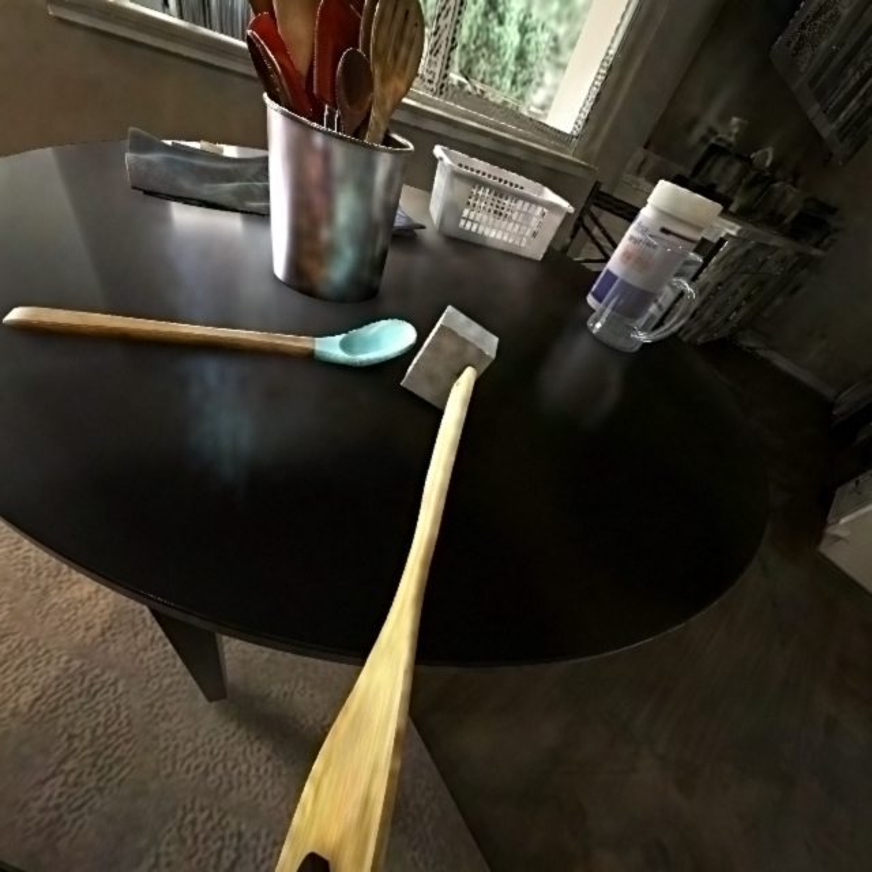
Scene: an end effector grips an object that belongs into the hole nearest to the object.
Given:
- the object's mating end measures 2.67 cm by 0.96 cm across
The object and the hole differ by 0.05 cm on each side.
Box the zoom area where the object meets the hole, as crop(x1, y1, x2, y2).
crop(390, 300, 540, 450)
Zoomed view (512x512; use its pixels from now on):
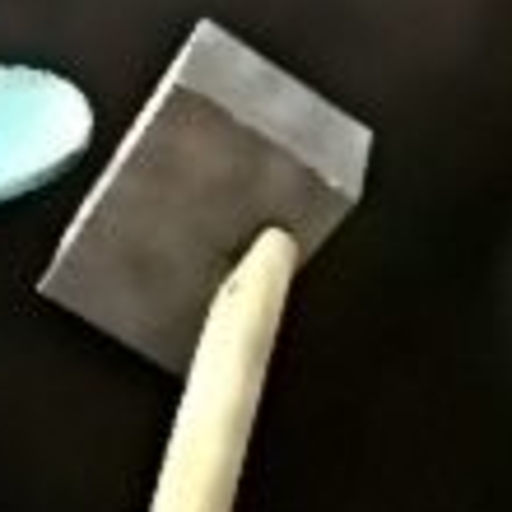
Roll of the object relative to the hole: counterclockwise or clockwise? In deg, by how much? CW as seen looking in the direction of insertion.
Counterclockwise, 1°
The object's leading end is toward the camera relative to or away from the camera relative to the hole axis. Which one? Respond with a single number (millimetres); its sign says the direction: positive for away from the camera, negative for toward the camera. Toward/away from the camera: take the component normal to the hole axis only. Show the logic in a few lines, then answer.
Leading end at (257, 269), hole at (248, 256)
Gap along the axis ≈ 18.5 mm
Pushed straight in, it lands at (268, 230)
Its miss has a component of 30.7 px toward the camera
Scale that way ≈ 3.4 px/mm
Offset = 30.7 / 3.4 = 9.0 mm
Answer: -9.0
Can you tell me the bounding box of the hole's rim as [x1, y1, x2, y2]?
[203, 207, 296, 303]
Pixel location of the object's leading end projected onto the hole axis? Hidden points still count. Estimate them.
(236, 296)
